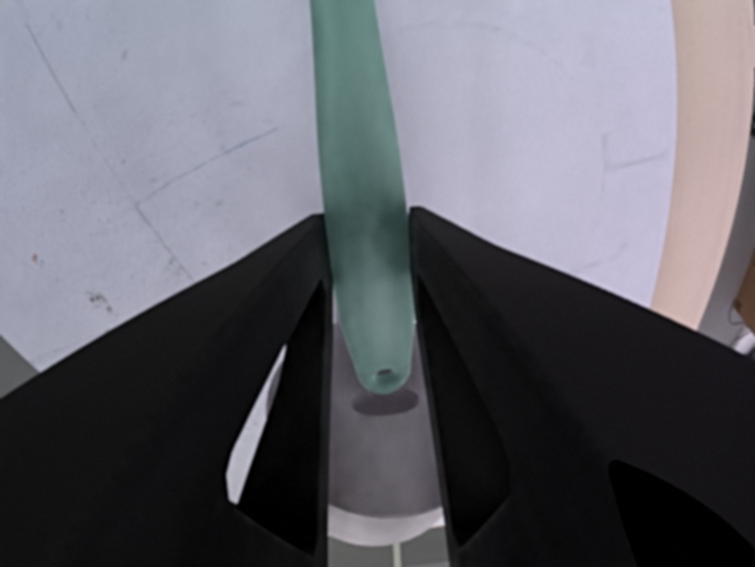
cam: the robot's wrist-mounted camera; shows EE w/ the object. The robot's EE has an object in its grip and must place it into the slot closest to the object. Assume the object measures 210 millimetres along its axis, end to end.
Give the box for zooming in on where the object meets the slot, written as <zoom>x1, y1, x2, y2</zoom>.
<zoom>270, 160, 600, 490</zoom>
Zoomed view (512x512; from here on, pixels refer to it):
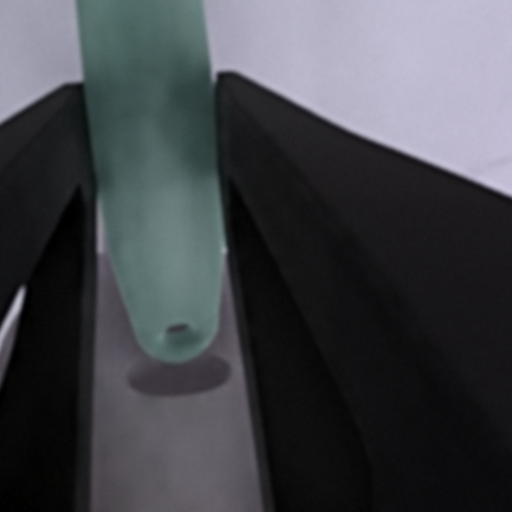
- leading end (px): (180, 358)
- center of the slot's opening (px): (179, 374)
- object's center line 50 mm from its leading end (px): (151, 105)
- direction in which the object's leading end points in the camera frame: [0.09, 0.85, 0.52]
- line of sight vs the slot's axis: 32°
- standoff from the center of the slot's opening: 2.3 mm
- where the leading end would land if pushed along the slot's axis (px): (178, 364)
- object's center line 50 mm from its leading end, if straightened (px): (225, 137)
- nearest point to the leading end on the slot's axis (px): (181, 368)
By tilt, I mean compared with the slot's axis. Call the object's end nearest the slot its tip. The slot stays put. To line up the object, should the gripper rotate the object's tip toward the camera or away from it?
Rotate the tip 7° away from the camera.
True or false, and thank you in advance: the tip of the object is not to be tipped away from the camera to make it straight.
False
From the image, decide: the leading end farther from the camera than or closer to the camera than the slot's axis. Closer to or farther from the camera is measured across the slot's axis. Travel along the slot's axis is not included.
farther
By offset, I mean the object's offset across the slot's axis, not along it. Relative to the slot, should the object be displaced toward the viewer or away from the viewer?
Toward the viewer
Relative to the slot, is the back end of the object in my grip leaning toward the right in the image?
No
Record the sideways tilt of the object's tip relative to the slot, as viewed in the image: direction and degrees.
Right, 12°
